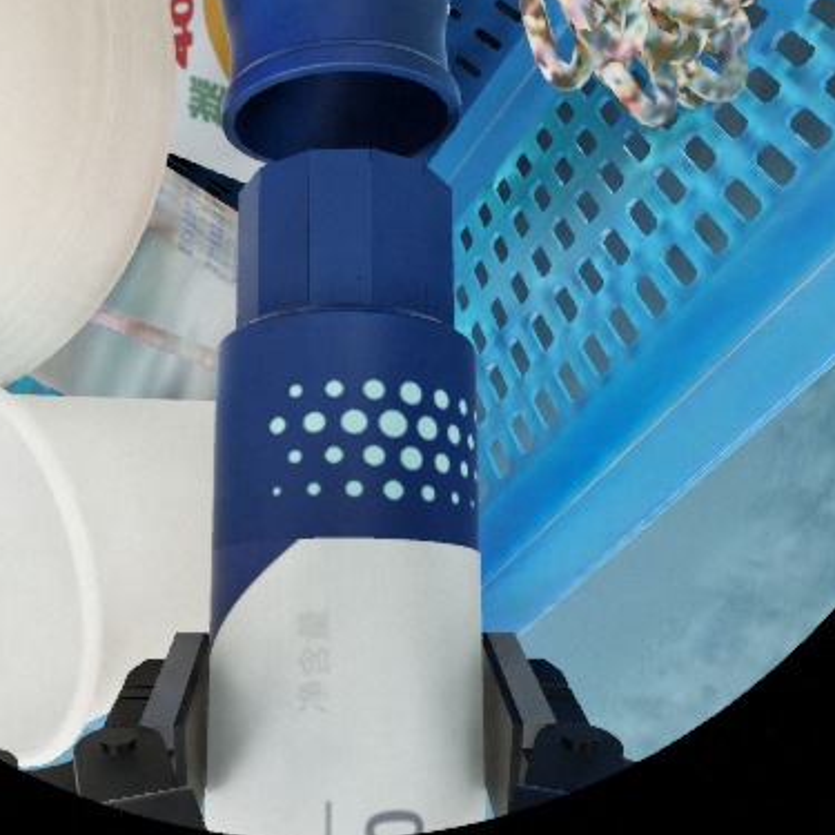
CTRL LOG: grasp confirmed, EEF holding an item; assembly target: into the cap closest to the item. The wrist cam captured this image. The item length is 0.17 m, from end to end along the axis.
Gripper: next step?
Tilt the item's rear end 3° right and 7° away from the camera, pivoting on its leading end. Shift the item 4.5 mm away from the camera. Then guide it straight in.
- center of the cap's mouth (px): [341, 125]
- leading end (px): [346, 204]
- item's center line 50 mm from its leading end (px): [345, 454]
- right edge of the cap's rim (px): [449, 119]
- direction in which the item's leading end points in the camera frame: [0.00, -0.99, 0.16]
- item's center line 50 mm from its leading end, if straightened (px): [360, 459]
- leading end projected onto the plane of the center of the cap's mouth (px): [341, 114]
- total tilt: 7°
